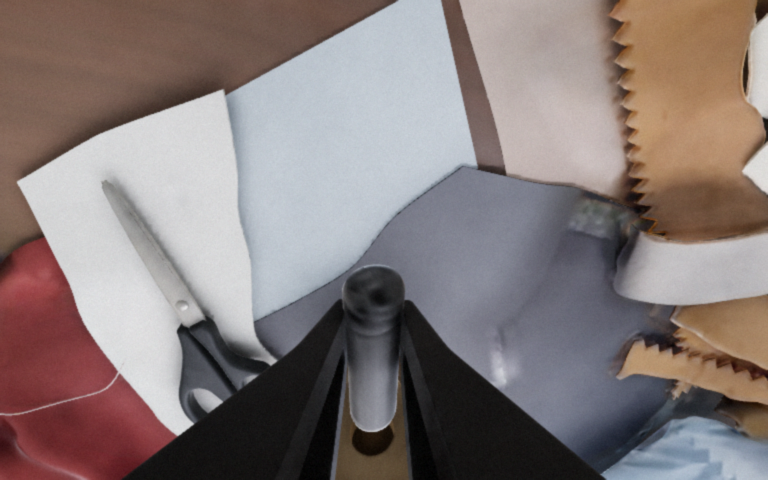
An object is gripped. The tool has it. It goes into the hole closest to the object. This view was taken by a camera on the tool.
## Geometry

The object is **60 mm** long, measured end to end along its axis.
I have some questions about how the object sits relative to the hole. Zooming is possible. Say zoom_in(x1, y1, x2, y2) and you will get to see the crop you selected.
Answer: zoom_in(240, 240, 480, 480)
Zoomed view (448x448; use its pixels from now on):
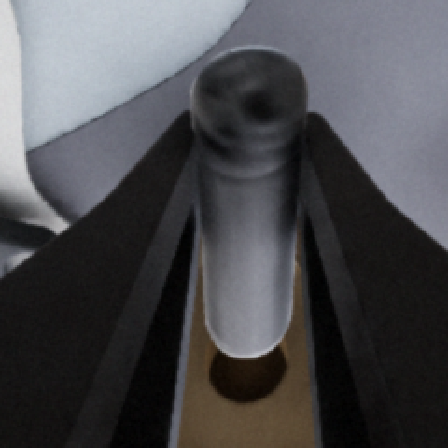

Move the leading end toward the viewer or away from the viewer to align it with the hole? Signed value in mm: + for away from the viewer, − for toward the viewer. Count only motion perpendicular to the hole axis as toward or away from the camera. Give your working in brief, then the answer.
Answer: Leading end at (247, 326), hole at (246, 356)
Gap along the axis ≈ 32.0 mm
Pushed straight in, it lands at (251, 374)
Its miss has a component of 18.4 px toward the viewer
Scale that way ≈ 4.83 px/mm
Offset = 18.4 / 4.83 = 3.8 mm
So: 3.8

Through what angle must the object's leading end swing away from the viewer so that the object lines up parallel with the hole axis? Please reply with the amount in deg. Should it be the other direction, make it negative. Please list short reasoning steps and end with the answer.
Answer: Leading end at (247, 326)
50 mm back along its center line: (246, 124)
If it were straight, that would be at (235, 204)
The difference has a component of 84.8 px away from the viewer
At about 6.16 px/mm, that's 84.8 / 6.16 = 13.8 mm
Its rear end leans asin(13.8 / 50) = 16° that way, so its leading end points toward the viewer
So: 16

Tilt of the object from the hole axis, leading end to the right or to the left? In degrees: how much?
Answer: 3° left
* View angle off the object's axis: 34°
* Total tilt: 16°
